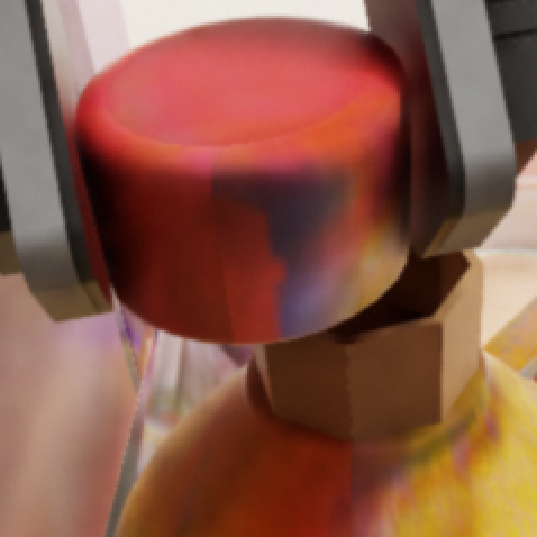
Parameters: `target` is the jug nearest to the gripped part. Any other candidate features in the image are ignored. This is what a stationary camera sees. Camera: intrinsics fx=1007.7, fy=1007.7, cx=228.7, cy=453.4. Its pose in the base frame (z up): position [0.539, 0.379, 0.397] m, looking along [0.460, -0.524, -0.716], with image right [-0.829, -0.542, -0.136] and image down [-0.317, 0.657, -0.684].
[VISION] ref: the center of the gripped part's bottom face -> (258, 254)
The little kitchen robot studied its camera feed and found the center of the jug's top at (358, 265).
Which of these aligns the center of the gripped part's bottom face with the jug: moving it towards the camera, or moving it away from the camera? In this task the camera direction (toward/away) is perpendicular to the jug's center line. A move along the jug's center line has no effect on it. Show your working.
Bottom at (258, 254), jug at (358, 265)
Gap along the axis ≈ 6.2 mm
Pushed straight on, it lands at (264, 296)
Its miss has a component of 19.8 px towards the camera
Scale that way ≈ 4.88 px/mm
Offset = 19.8 / 4.88 = 4.1 mm
=> away
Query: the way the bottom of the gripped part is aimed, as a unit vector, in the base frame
[0.00, 0.01, -1.00]
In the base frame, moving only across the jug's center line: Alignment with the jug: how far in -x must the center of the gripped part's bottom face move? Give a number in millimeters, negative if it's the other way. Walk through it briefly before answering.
Move right ≈ 12.0 mm, along [-0.84, -0.55, 0.00]
Move away from the camera ≈ 4.1 mm, along [0.55, -0.84, 0.00]
x: 12.0 × -0.84 + 4.1 × 0.55 = -7.8 mm
=> 7.8
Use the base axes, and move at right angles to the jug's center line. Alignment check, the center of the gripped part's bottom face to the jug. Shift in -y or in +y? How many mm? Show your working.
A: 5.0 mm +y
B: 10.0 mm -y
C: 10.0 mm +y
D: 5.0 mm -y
Move right ≈ 12.0 mm, along [-0.84, -0.55, 0.00]
Move away from the camera ≈ 4.1 mm, along [0.55, -0.84, 0.00]
y: 12.0 × -0.55 + 4.1 × -0.84 = -10.0 mm
=> B
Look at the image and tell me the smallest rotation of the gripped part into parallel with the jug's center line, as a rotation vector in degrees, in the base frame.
[-1, 0, 0]
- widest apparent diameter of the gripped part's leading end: 301 px
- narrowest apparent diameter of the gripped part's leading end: 173 px
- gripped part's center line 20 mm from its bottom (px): (237, 96)
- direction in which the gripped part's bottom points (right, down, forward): [0.13, 0.69, 0.71]
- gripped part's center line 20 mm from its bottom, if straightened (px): (236, 97)
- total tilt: 1°
